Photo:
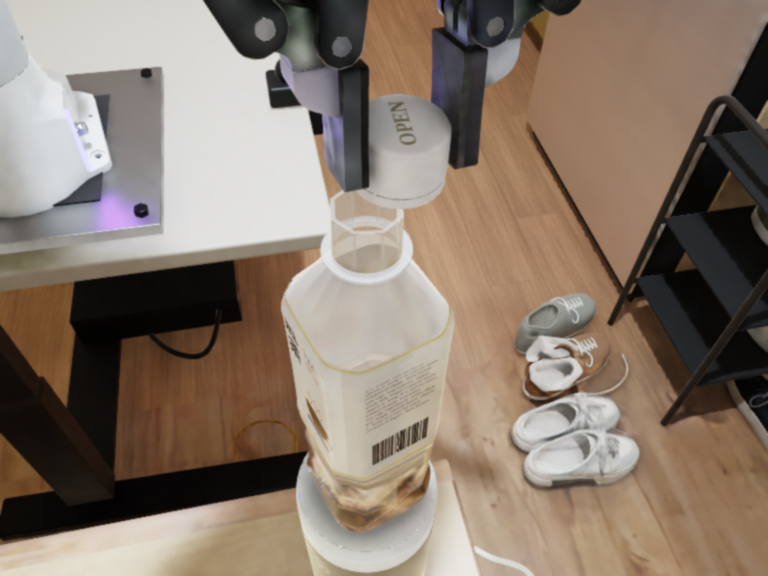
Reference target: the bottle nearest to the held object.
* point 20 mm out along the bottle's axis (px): (366, 160)
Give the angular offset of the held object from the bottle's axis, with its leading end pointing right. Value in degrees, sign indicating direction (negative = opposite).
-3
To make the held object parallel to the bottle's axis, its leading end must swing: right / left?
right
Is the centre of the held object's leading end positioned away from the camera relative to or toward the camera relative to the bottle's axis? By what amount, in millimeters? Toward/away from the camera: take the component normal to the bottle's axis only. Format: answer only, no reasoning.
away, 3 mm
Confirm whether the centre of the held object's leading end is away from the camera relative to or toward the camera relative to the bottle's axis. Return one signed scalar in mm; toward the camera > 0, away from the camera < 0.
-3
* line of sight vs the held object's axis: 47 degrees
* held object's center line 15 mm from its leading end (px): (400, 138)
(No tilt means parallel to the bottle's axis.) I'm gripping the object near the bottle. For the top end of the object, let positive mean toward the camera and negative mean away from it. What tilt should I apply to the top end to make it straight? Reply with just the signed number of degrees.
-2
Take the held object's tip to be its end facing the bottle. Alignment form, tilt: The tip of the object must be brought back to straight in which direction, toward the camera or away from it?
The tip must be brought back 2° toward the camera.
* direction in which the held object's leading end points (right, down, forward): [-0.06, 0.60, 0.79]
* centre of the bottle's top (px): (366, 207)
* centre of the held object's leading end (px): (396, 174)
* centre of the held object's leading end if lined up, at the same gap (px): (366, 181)
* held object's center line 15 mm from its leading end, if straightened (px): (398, 136)
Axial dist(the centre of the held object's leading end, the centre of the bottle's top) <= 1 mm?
no
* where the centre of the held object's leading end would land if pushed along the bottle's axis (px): (395, 201)
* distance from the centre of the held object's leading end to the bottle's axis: 10 mm
